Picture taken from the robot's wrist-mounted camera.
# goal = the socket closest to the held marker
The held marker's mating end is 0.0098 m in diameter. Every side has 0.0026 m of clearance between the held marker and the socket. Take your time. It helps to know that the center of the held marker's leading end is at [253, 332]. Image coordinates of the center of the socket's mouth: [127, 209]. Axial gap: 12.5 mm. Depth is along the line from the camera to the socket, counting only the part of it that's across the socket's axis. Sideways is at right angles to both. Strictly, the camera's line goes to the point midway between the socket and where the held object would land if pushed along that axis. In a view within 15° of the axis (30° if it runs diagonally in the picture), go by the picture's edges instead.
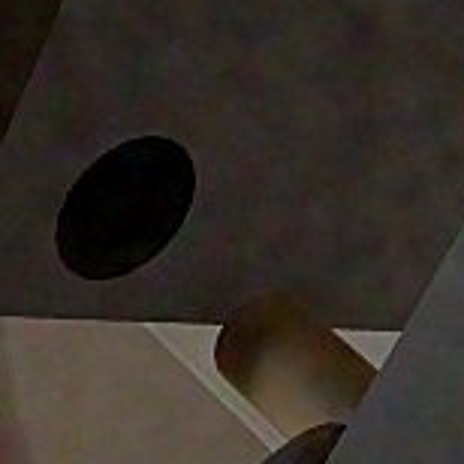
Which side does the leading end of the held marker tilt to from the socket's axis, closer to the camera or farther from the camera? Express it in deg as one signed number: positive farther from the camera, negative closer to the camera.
+2
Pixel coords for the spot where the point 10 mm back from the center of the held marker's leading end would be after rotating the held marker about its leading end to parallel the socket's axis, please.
[321, 394]
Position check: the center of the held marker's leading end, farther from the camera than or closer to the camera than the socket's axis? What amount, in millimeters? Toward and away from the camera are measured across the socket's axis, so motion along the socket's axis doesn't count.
Farther, 9.7 mm
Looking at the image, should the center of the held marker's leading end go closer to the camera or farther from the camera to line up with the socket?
Closer
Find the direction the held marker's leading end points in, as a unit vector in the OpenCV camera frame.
[-0.63, -0.54, 0.56]
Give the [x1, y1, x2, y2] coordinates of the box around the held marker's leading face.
[209, 286, 295, 377]
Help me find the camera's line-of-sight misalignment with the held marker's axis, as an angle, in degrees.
52 degrees
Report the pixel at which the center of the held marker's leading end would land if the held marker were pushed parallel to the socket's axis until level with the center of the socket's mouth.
[173, 260]
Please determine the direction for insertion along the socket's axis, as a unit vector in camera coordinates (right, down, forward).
[-0.64, -0.55, 0.54]
